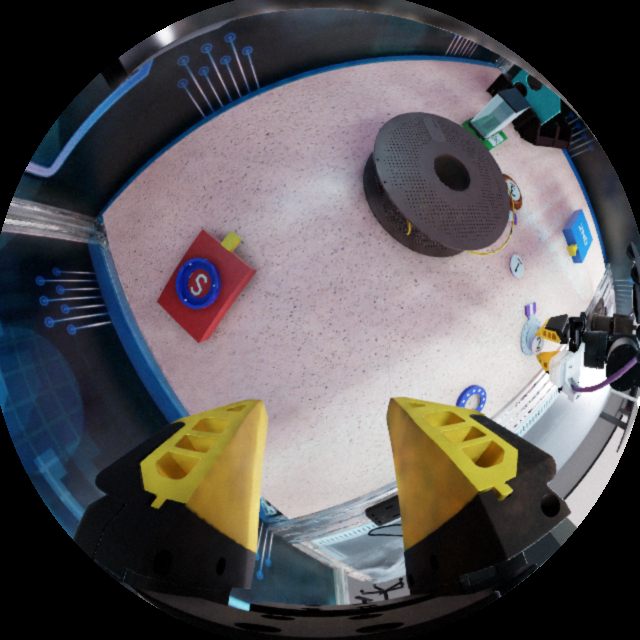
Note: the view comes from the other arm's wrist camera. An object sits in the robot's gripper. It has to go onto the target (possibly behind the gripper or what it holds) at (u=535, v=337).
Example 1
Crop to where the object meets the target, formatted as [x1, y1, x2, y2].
[480, 290, 580, 390]
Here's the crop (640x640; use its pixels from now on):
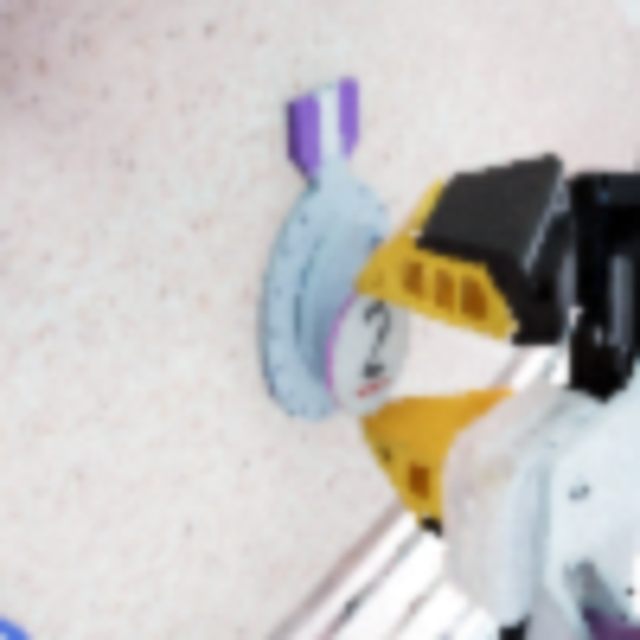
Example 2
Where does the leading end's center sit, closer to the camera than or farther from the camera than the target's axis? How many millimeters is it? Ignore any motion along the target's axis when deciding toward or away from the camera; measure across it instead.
Hard to tell from this view: probably between 9.0 mm closer and 7.0 mm farther. I'd look again from closer, or from another side.
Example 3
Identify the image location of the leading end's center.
[366, 345]
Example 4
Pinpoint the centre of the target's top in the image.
[355, 305]
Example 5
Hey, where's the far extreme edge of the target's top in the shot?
[392, 315]
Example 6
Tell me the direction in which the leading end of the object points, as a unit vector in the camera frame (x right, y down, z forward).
[0.07, -0.16, 0.98]
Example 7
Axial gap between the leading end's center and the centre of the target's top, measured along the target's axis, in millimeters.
Unclear from this far: roughly 0 to 23 mm. A closer look would settle it.
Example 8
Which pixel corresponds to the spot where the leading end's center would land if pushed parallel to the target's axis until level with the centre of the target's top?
[354, 342]
